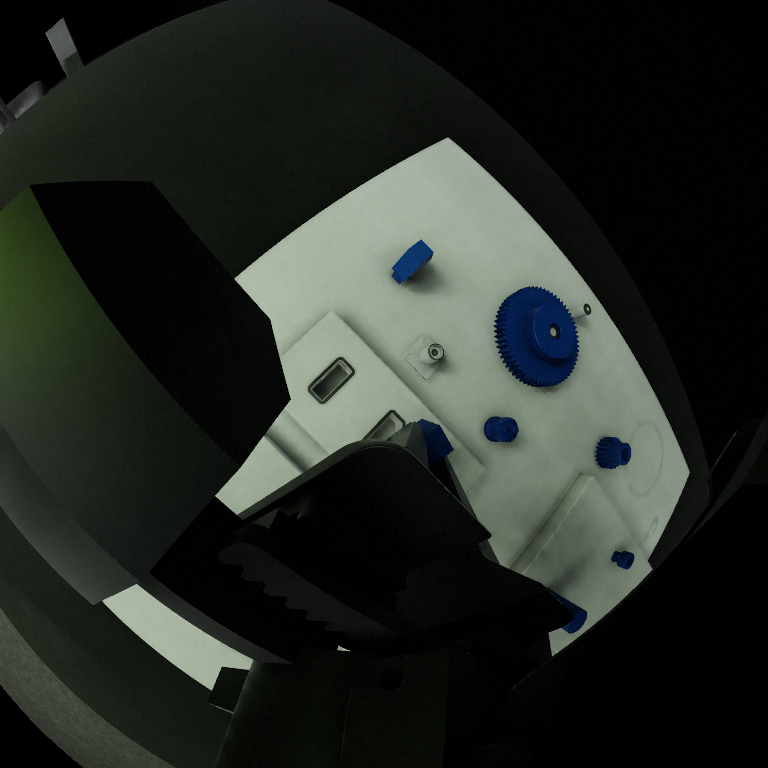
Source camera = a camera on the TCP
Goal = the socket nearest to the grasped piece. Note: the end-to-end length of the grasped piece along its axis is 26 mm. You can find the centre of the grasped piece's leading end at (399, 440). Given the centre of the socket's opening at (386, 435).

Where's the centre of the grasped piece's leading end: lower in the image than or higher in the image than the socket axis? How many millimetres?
1.3 mm lower

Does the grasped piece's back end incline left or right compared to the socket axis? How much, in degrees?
Hard to tell from this view: somewhere between 10° left and 19° right. I'd look again from closer, or from another side.

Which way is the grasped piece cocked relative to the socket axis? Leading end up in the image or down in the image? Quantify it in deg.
Unclear from this view: somewhere between 26° up and 2° down. A closer look or another angle would help.

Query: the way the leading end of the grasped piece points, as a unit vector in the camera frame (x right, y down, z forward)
[-0.32, -0.05, 0.95]

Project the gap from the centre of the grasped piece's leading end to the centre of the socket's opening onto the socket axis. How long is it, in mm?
Can't tell exactly when looking along the axis: roughly 3 to 20 mm. A side view would help.

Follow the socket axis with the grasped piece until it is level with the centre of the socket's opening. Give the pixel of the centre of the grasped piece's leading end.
(391, 437)

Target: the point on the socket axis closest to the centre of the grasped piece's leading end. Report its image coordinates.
(394, 437)
